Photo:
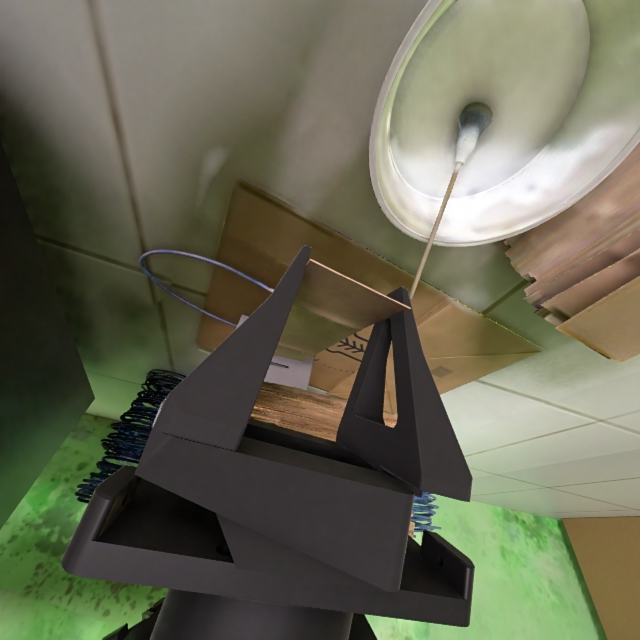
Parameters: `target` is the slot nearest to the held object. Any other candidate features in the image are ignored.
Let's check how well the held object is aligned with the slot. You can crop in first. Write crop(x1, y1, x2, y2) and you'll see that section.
crop(220, 250, 370, 400)
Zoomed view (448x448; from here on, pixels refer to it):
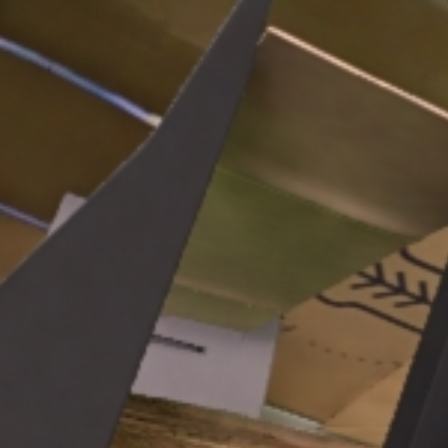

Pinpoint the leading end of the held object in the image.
(179, 316)

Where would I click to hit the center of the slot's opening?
(135, 332)

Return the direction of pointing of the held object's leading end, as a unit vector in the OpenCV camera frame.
[-0.34, 0.30, 0.89]

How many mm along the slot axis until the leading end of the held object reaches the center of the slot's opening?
Unclear from nearly end-on: probably 0 to 19 mm. A side view would settle it.

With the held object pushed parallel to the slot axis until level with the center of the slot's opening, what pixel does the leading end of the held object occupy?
(175, 317)

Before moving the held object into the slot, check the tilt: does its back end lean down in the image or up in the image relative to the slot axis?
up

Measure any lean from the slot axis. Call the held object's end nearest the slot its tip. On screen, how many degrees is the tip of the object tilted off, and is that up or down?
9°, down

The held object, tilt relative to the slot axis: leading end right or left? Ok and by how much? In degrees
0 degrees

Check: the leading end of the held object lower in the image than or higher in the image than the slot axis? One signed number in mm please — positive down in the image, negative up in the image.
-4.9

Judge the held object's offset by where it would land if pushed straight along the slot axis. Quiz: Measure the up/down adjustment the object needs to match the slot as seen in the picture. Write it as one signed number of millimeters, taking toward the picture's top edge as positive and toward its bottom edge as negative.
-4.9 mm
